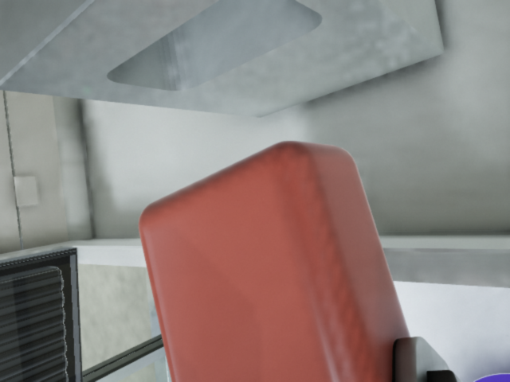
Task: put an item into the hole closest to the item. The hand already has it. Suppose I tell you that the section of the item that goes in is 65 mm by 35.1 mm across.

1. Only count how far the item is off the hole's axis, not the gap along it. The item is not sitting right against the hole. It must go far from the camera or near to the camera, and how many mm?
Far from the camera, by 2 mm.
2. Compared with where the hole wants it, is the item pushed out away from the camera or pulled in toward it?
Pulled in
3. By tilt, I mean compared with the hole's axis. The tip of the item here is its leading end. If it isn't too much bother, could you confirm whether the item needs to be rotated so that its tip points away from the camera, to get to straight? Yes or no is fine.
No
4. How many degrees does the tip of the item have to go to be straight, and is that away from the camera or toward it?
7°, toward the camera
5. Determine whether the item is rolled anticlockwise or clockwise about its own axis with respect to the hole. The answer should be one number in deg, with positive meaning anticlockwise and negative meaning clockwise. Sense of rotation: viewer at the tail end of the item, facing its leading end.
0
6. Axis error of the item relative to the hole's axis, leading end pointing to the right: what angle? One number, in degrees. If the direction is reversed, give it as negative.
-5
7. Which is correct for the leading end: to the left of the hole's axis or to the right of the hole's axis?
right
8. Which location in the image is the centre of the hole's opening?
[208, 52]
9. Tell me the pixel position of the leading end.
[234, 175]
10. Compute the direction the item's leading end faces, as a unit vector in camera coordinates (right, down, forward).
[-0.25, -0.95, 0.15]
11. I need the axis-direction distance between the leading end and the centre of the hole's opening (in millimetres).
38 mm
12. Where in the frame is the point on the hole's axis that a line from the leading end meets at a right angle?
[229, 176]
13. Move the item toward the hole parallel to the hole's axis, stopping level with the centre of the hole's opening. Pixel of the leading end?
[212, 48]
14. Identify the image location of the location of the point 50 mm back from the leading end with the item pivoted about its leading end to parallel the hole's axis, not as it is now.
[263, 344]
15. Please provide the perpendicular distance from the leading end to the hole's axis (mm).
2 mm
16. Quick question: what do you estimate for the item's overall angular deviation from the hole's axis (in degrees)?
8°
